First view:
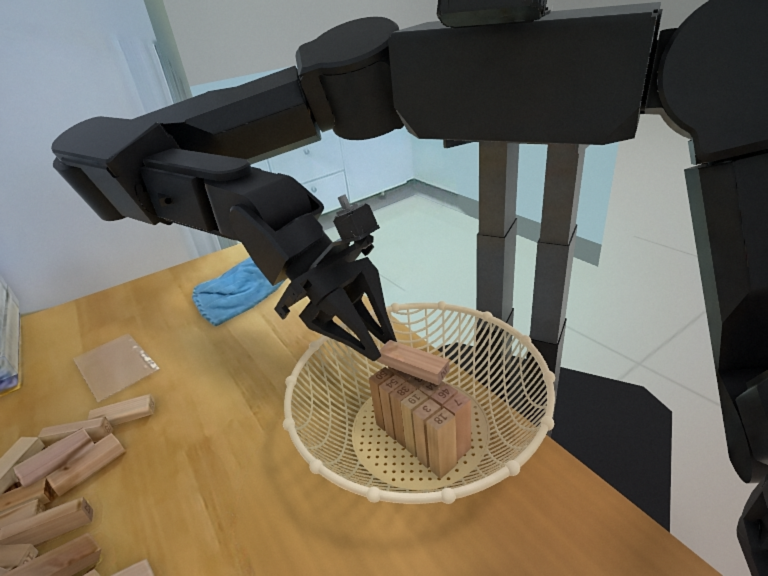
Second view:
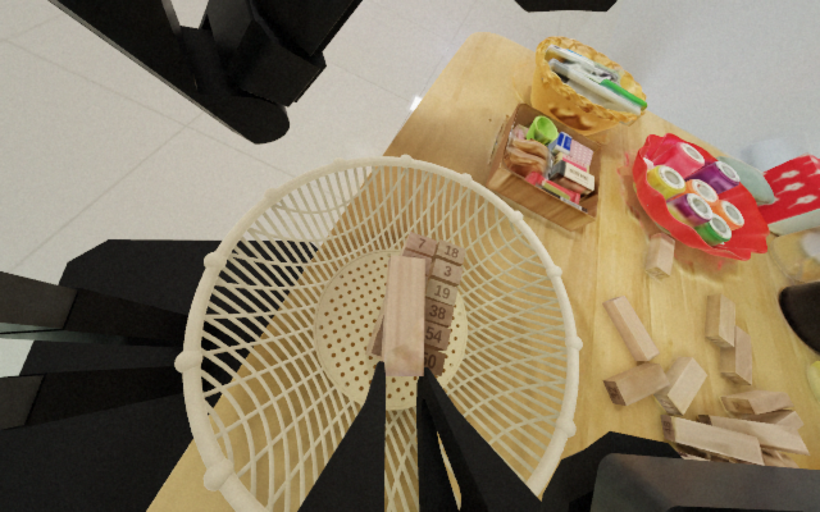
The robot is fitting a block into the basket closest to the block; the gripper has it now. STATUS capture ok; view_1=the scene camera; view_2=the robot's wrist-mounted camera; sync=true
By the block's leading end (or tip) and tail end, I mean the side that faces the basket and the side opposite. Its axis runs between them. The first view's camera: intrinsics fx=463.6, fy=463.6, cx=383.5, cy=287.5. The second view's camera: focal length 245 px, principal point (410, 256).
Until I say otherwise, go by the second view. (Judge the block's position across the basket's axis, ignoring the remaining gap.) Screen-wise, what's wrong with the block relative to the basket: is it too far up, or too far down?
It's too far down on the screen.
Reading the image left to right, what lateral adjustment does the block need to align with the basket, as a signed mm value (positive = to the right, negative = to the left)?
+8.8 mm
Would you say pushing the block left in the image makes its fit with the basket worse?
Yes
